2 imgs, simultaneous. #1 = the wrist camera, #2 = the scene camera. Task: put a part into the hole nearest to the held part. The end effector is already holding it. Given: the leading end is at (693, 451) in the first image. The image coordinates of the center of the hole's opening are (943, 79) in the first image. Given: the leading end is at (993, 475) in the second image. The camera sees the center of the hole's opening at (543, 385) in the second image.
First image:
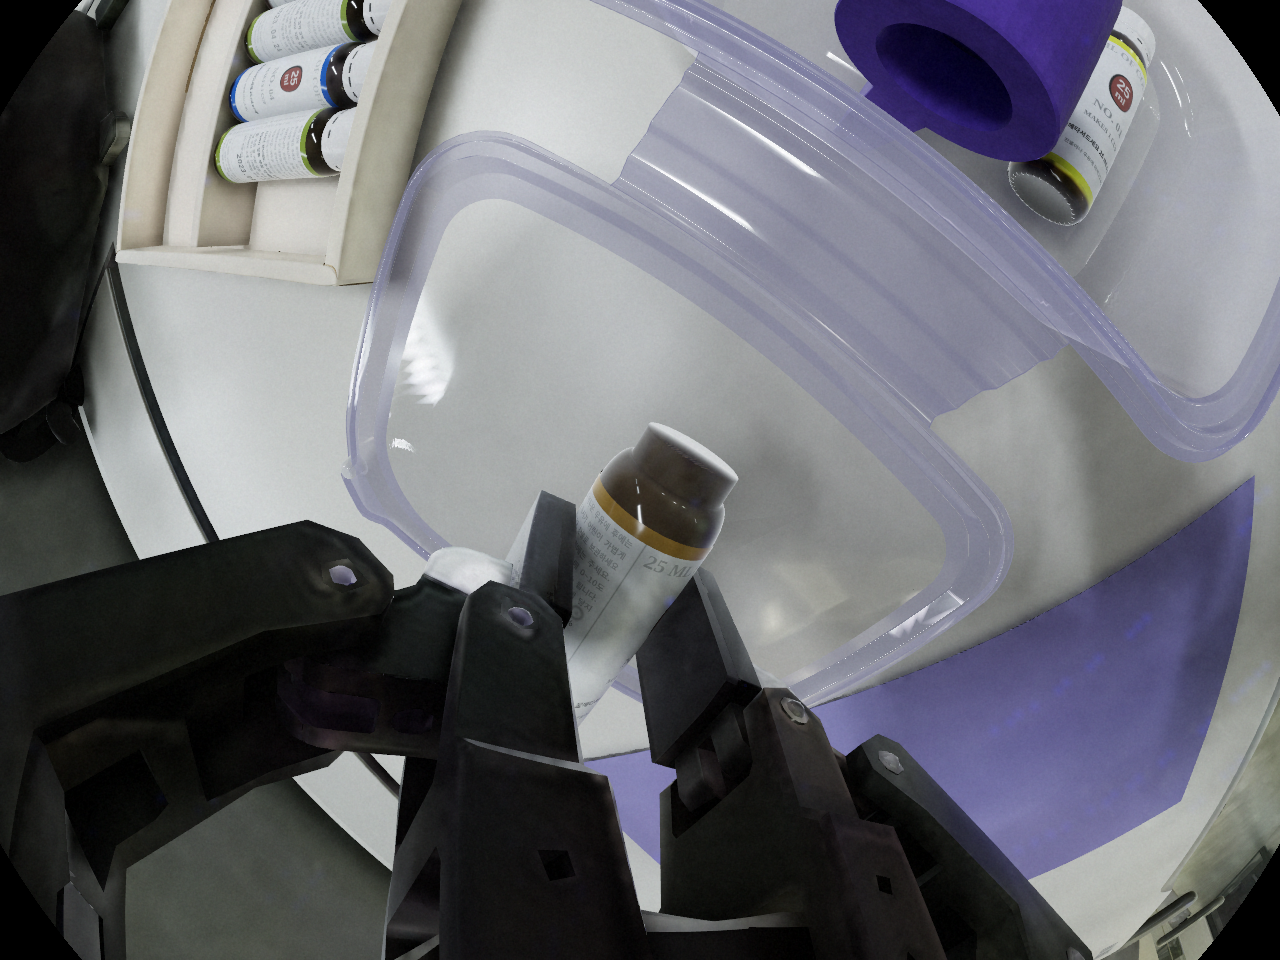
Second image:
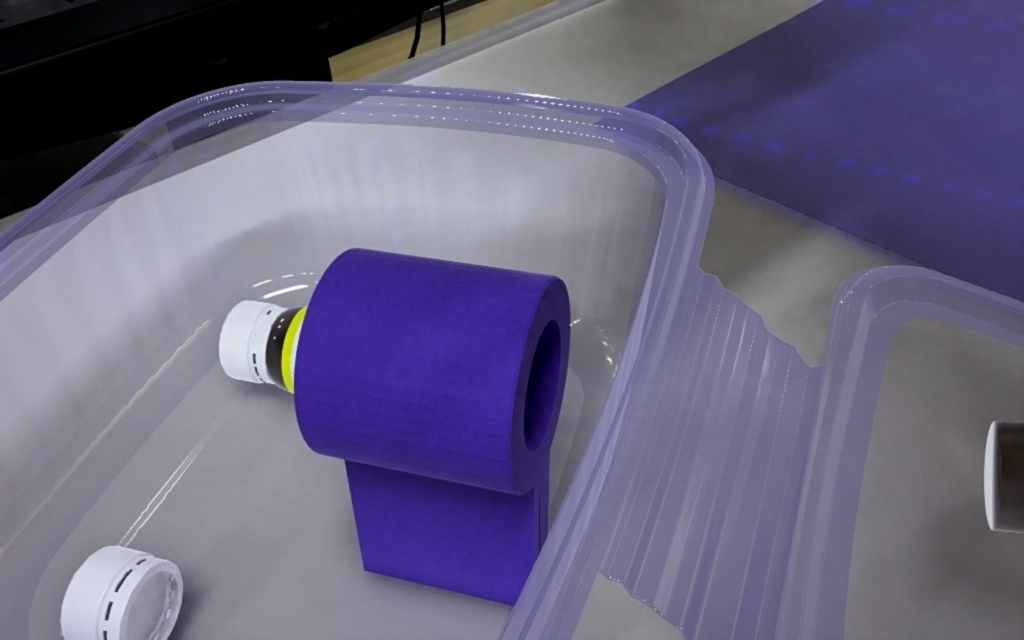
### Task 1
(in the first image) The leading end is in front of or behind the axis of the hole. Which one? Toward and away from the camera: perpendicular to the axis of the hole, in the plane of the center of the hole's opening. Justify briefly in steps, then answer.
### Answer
The first image: leading end at (693, 451), hole at (943, 79)
The second image: leading end at (993, 475), hole at (543, 385)
Let g be the gap along the axis, d the offset away from the first image's camera, and s the offset to the right in the first image
s ≈ 0.3 mm
In the first image it looks 66.7 mm out along the axis: 0.84 g + 0.54 d = 66.7
In the second image it looks 1.8 mm across the axis (down is positive): 0.65 d - 0.76 s = 1.8
Solving: g = 77.4 mm, d = 3.1 mm
So: Behind

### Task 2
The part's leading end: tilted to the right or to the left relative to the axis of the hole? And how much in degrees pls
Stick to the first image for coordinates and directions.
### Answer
3 deg left

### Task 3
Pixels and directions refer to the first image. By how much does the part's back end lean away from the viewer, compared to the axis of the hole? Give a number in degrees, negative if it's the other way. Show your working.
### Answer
If it were straight, the part would be seen about 108° from end-on
It's seen about 101° from end-on
Its back end leans 108 - 101 = 7° toward the viewer, so its leading end points away from the viewer
So: -7
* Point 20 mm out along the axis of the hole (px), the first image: (887, 163)
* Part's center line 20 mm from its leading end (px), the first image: (635, 542)
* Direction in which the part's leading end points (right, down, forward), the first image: [0.50, -0.81, -0.30]
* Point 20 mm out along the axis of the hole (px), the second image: (650, 404)
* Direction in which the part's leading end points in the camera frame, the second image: [-0.95, -0.04, 0.30]
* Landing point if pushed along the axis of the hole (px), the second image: (544, 396)
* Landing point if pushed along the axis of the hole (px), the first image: (939, 88)
